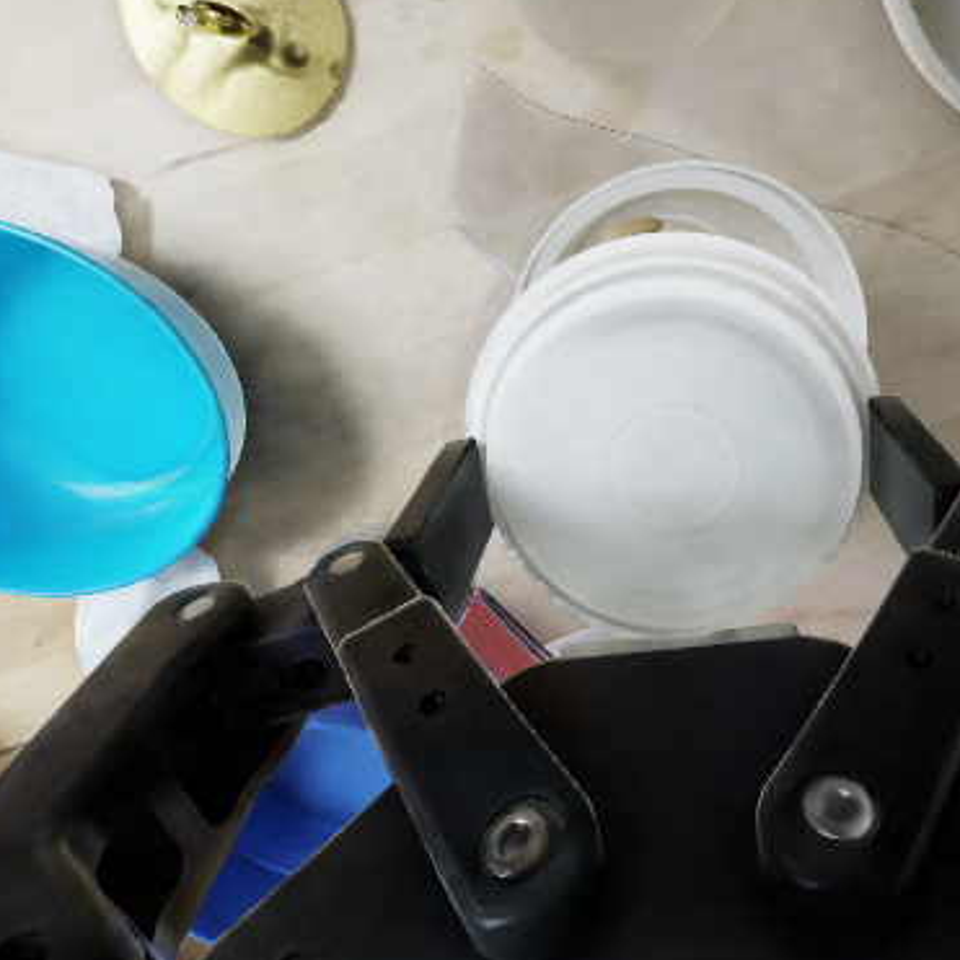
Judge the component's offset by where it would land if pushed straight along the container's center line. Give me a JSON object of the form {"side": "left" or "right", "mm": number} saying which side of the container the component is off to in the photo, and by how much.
{"side": "left", "mm": 12.3}
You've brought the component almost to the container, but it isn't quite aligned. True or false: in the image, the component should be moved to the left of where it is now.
False
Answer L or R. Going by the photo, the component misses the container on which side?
L
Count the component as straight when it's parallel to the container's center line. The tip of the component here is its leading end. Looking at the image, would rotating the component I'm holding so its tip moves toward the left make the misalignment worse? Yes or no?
No
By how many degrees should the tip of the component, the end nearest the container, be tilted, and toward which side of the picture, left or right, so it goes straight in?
4° to the left
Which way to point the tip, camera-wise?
Toward the camera.
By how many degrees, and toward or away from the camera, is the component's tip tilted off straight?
7 degrees, away from the camera.
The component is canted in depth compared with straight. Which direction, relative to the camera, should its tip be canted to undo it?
Toward the camera
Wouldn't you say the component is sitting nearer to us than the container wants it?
No
